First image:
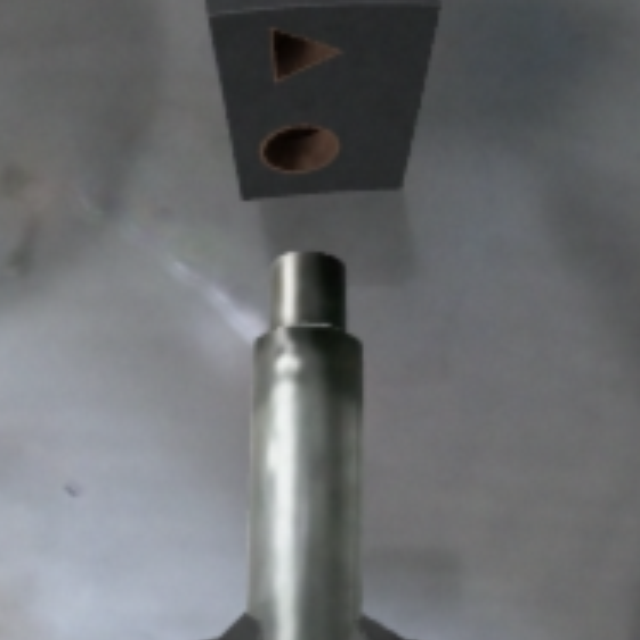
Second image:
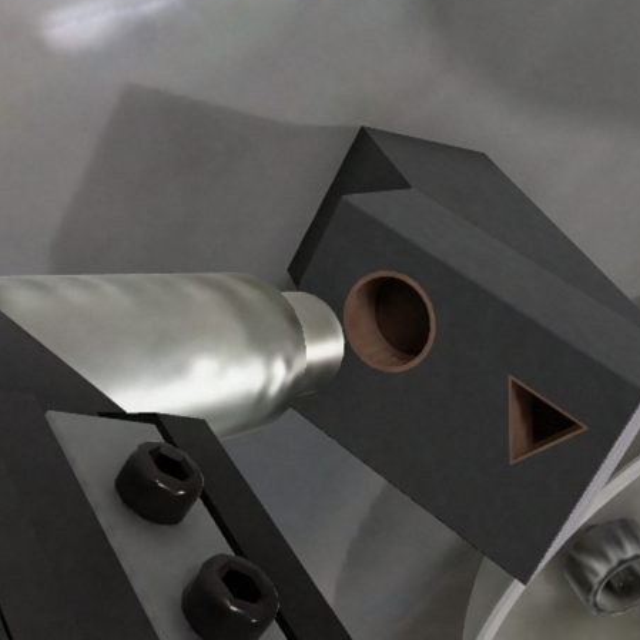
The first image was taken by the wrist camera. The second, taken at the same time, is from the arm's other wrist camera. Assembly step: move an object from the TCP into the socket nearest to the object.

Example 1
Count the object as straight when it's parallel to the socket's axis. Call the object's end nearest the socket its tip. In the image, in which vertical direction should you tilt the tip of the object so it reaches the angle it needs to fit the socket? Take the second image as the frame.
Up

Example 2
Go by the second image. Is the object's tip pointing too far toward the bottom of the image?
Yes

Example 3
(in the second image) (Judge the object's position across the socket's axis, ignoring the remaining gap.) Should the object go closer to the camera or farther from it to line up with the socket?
Farther

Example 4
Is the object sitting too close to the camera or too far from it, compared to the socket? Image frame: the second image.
Too close

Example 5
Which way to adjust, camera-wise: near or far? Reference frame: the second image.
Far.

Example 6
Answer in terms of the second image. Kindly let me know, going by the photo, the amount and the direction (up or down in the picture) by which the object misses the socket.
Up, 1.5 mm

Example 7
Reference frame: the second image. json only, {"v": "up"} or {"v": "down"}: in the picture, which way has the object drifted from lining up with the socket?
{"v": "up"}

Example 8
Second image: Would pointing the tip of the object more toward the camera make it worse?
No

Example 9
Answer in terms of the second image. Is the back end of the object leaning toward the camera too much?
Yes

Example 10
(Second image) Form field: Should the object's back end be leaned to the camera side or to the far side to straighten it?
The back end should be leaned 5° to the far side.
